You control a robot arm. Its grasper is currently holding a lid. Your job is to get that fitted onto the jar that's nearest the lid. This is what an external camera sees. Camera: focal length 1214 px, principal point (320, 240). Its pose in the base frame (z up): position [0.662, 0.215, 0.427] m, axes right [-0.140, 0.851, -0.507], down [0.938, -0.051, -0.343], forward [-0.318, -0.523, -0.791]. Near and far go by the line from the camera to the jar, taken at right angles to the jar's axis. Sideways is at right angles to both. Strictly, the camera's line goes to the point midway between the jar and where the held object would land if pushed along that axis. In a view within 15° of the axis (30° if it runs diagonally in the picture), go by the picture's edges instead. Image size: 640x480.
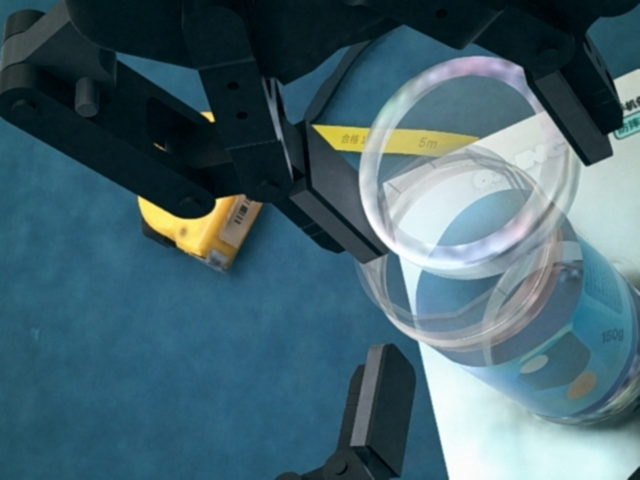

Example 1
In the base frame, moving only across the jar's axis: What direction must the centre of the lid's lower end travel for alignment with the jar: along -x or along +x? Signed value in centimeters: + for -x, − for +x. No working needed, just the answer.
-0.97
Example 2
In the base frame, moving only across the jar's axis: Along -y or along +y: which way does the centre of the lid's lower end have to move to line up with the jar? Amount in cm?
1.53 cm -y
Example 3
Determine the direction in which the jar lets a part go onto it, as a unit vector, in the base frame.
[0.00, 0.00, -1.00]
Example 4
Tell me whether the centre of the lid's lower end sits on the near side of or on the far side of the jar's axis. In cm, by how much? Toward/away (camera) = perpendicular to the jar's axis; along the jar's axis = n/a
0.54 cm to the near side
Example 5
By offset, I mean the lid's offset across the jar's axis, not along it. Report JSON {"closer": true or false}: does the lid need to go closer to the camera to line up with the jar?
{"closer": false}
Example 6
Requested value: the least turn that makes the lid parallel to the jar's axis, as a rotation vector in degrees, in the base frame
[2, -5, 0]
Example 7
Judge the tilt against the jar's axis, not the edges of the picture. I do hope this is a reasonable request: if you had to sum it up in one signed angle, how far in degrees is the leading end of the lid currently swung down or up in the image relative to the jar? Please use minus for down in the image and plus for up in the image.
+2°
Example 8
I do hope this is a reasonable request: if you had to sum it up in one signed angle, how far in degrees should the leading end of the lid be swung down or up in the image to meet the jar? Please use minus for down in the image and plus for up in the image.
-2°
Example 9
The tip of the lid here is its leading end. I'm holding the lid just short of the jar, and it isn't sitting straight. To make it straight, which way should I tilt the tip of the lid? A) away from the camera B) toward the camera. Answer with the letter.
B
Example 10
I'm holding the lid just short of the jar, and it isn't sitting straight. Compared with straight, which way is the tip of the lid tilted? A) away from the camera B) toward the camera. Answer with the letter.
A
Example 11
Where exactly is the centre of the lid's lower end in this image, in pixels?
(474, 173)
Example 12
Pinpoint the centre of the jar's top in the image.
(438, 230)
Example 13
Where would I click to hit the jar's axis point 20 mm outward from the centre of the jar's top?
(404, 203)
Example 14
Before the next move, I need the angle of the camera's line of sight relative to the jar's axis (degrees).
34
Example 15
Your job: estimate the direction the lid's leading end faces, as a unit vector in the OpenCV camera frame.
[0.48, 0.26, 0.84]
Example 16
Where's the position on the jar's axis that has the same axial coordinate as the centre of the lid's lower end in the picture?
(416, 212)
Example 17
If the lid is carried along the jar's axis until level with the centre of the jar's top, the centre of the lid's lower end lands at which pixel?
(495, 193)
